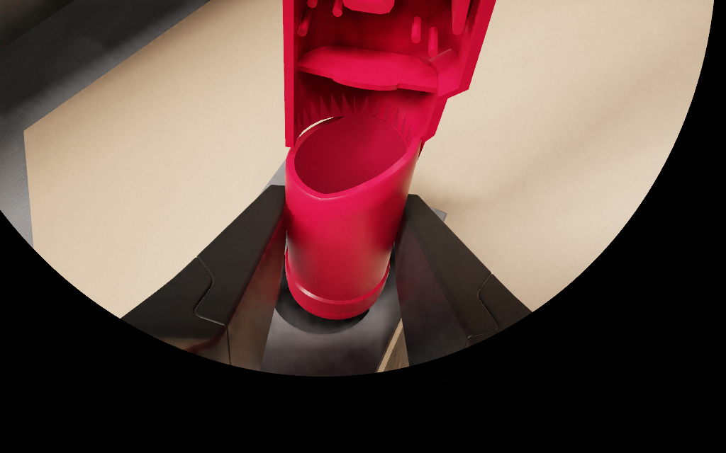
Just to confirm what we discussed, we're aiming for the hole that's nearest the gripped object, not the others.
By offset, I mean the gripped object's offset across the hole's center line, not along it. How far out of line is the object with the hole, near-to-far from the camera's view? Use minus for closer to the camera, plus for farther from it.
+2 mm
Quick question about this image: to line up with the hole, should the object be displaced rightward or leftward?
It should be displaced leftward.
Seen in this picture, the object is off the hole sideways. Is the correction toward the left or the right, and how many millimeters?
Toward the left, 3 mm
